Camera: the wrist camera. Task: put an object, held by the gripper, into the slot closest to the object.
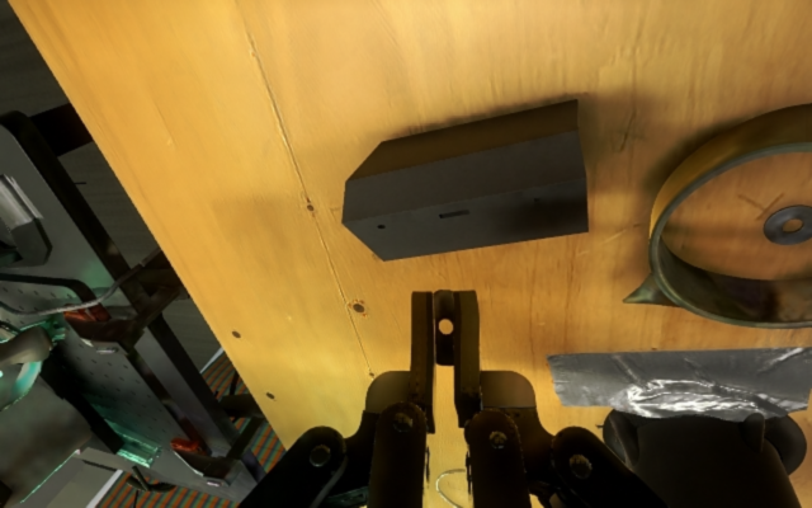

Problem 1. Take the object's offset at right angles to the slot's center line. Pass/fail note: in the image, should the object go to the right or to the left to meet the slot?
To the right
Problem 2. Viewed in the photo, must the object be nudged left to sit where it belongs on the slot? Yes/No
No
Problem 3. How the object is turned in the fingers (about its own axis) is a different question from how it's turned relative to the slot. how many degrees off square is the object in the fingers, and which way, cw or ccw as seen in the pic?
10° cw
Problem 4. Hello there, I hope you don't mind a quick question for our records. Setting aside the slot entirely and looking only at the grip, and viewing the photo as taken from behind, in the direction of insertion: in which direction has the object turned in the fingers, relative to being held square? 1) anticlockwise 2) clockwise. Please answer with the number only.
2
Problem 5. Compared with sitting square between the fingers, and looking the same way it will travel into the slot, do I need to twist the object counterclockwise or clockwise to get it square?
counterclockwise
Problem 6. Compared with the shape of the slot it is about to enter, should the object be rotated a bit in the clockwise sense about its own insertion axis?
No
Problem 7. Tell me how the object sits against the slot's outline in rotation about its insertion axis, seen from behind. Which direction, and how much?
Clockwise, 27 degrees
